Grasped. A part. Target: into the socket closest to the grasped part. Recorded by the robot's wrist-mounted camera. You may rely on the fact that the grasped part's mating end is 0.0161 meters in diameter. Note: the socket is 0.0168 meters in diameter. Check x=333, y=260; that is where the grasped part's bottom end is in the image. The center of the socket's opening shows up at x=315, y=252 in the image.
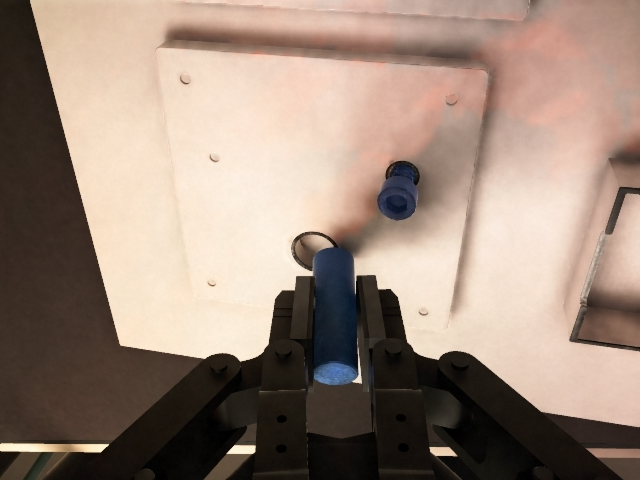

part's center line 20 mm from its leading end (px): x=333, y=302
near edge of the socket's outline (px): x=320, y=235
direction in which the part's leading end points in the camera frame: [0.01, -0.74, 0.67]
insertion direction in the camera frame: [0.20, -0.56, 0.80]
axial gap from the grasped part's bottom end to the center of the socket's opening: 5.7 mm
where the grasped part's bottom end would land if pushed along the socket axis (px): x=336, y=251

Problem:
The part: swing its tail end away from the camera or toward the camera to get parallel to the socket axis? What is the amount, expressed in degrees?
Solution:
toward, 10°

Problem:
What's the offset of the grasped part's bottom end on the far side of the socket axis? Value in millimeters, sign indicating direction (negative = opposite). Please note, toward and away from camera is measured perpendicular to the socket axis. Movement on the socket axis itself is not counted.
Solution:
-3.6

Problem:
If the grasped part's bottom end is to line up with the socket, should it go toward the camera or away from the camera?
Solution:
away

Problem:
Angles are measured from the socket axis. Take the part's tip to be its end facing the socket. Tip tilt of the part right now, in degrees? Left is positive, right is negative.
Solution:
+14°
